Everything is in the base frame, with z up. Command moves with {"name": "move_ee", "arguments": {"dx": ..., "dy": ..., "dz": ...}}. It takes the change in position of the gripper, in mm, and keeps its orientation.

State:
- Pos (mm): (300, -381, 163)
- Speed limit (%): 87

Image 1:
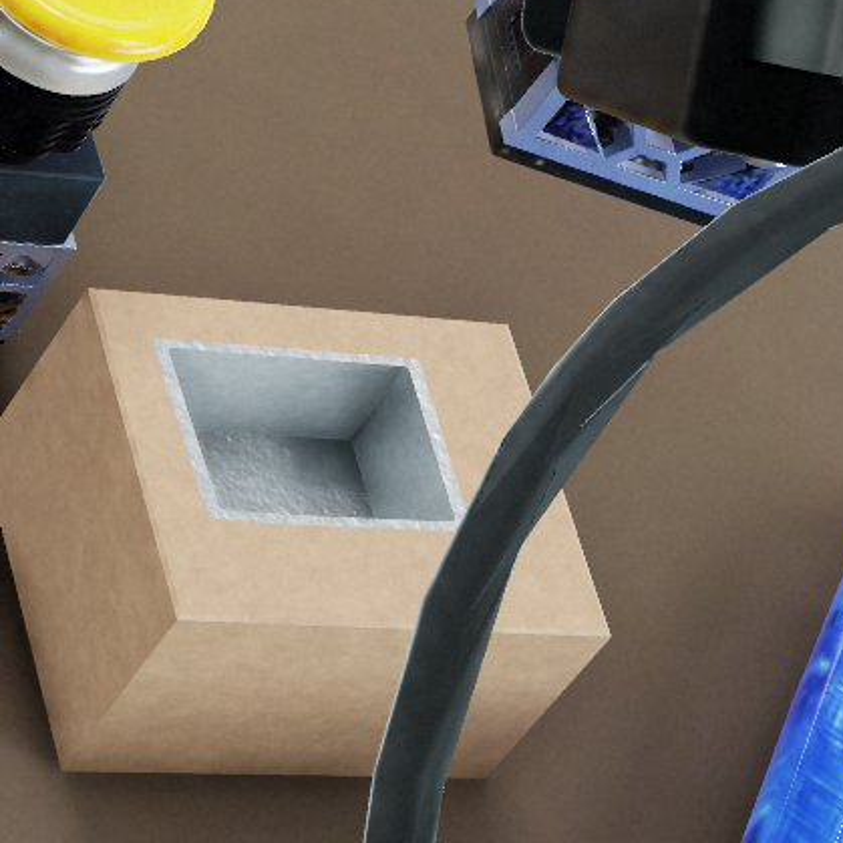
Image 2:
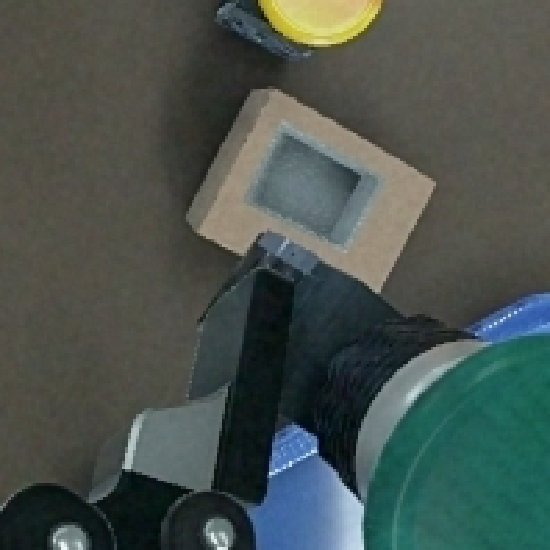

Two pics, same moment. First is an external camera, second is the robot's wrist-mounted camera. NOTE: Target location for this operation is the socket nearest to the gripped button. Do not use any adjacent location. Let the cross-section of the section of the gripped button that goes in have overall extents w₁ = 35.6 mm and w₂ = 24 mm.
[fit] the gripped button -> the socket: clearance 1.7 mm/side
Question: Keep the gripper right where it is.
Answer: {"name": "move_ee", "arguments": {"dx": 0, "dy": 0, "dz": 0}}
